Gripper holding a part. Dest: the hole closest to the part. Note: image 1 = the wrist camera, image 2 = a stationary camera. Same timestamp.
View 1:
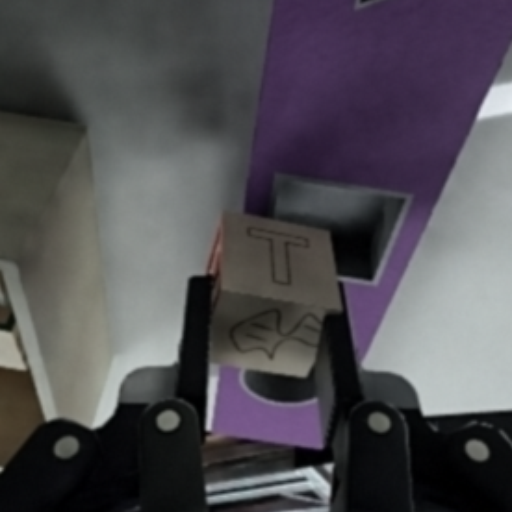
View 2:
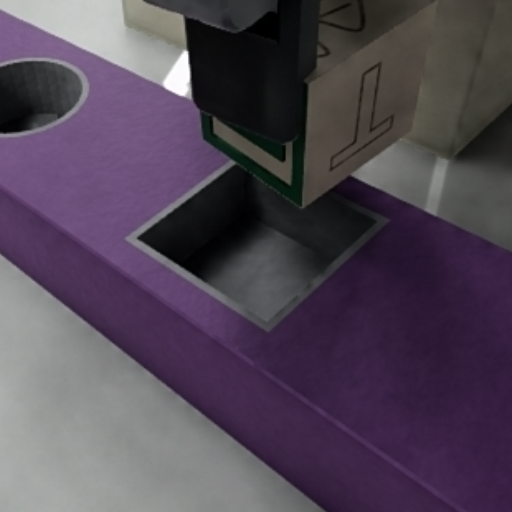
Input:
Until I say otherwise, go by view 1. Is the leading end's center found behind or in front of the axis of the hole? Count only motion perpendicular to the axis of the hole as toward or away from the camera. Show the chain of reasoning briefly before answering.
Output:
View 1: leading end at [263, 257], hole at [330, 234]
View 2: leading end at [303, 136], hole at [255, 229]
Let g be the gap along the axis, d the offset away from view 1's camera, and s the offset to the right in view 1
s ≈ -19.1 mm
In view 1 it looks 6.5 mm out along the axis: 0.66 g + 0.75 d + 0.06 s = 6.5
In view 2 it looks 8.9 mm across the axis (right is positive): -0.87 d - 0.49 s = 8.9
Solving: g = 11.0 mm, d = 0.5 mm
Final answer: Behind
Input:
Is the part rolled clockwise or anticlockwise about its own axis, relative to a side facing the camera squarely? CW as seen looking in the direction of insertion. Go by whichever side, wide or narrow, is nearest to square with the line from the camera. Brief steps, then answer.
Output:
Across its leading end, its midline runs from [211, 247] to [312, 266]
Square to the camera, that would run from [210, 258] to [315, 256]
So it's rolled about 17° clockwise
Final answer: Clockwise
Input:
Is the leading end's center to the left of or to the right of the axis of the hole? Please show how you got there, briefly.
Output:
Leading end at [263, 257], hole at [330, 234]
Gap along the axis ≈ 10.9 mm
Pushed straight in, it lands at [266, 232]
Its miss has a component of 64.3 px to the left
Scale that way ≈ 3.36 px/mm
Offset = 64.3 / 3.36 = 19.1 mm
Final answer: Left
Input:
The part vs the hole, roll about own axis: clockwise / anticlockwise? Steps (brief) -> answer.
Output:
Across its leading end, its midline runs from [211, 247] to [312, 266]
Matched to the hole, that would run from [210, 252] to [314, 262]
So it's rolled about 8° clockwise
Final answer: Clockwise
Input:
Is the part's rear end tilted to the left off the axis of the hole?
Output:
No
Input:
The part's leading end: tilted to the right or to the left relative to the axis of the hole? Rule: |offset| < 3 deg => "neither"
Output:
Left
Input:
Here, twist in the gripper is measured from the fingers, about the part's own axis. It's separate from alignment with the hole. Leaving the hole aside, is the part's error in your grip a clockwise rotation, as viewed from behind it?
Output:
Yes
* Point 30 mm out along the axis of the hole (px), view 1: [330, 310]
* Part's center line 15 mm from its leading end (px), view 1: [264, 295]
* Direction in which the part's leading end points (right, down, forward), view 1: [-0.01, -0.72, 0.69]
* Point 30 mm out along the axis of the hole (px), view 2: [261, 104]
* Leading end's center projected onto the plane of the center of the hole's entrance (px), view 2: [299, 177]
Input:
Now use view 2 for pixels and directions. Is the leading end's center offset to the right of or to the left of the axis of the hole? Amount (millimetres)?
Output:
8.2 mm right
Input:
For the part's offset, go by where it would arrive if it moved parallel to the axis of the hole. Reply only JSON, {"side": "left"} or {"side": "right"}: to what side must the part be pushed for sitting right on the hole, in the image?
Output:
{"side": "left"}
